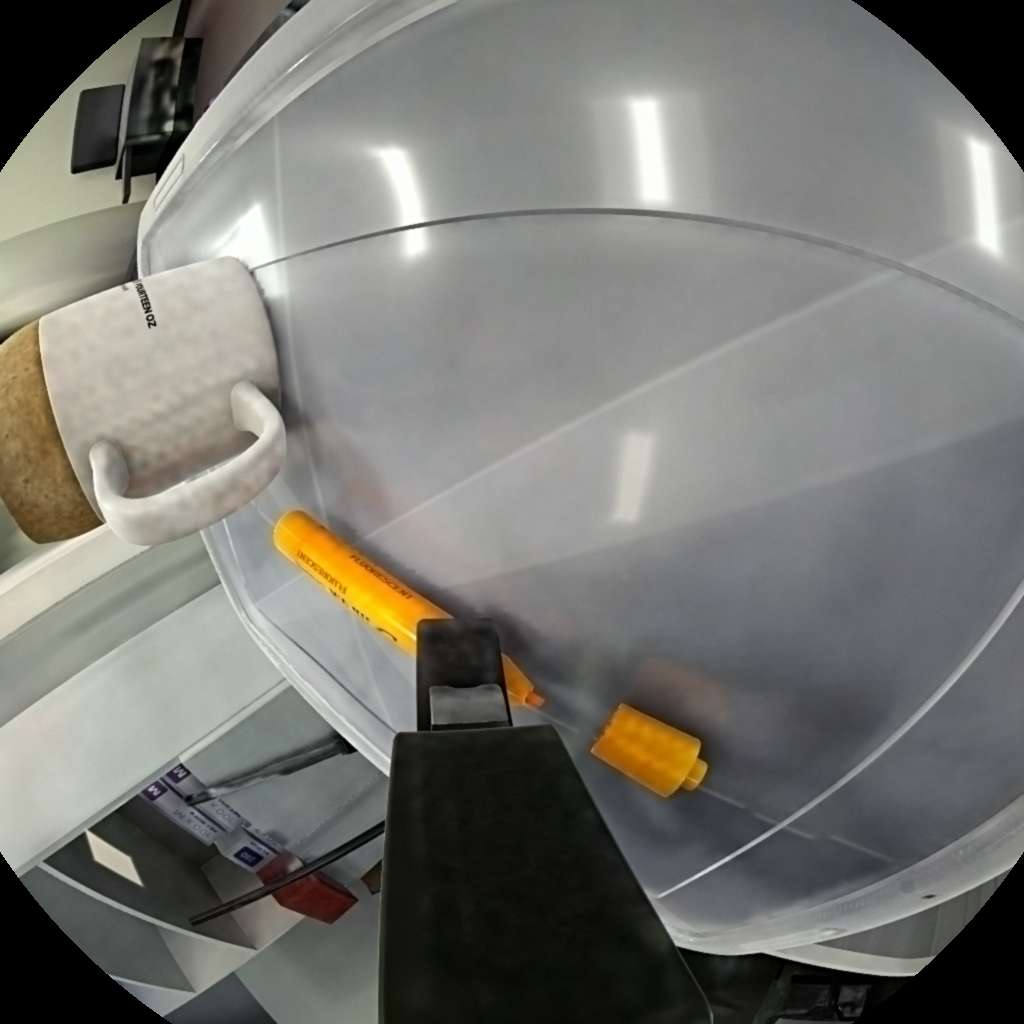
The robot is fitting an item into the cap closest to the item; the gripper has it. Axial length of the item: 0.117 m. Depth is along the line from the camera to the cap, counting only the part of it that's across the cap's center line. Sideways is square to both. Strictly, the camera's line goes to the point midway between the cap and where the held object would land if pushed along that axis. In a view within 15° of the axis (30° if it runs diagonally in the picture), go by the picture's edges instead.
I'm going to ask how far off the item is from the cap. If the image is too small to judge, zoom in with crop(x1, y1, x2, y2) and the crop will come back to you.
crop(480, 630, 670, 820)
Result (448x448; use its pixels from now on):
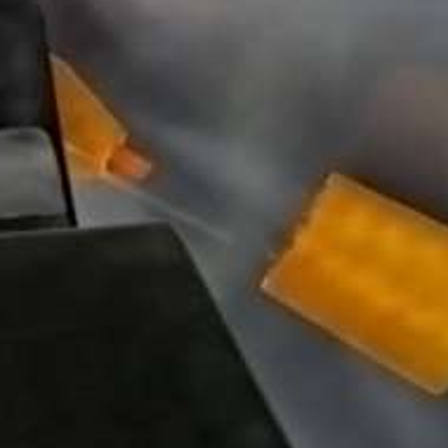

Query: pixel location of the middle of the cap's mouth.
(298, 230)

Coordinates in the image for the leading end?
(147, 176)

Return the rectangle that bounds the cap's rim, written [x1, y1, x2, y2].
[266, 180, 329, 279]

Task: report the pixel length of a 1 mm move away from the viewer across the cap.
0.4

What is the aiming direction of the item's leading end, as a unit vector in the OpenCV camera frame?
[0.83, 0.40, -0.39]

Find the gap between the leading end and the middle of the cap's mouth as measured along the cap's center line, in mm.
18

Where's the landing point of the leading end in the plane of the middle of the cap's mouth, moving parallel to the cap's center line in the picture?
(281, 256)

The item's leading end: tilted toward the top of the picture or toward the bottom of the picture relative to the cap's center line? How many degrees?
2 degrees up

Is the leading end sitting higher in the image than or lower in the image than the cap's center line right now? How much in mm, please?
4 mm lower

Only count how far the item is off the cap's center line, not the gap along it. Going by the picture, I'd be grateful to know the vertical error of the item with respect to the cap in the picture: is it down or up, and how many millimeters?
Down, 4 mm

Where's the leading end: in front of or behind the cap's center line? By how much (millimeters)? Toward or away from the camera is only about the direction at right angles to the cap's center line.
Unclear from this view: probably between 16 mm in front and 8 mm behind. I'd look again from closer, or from another side.
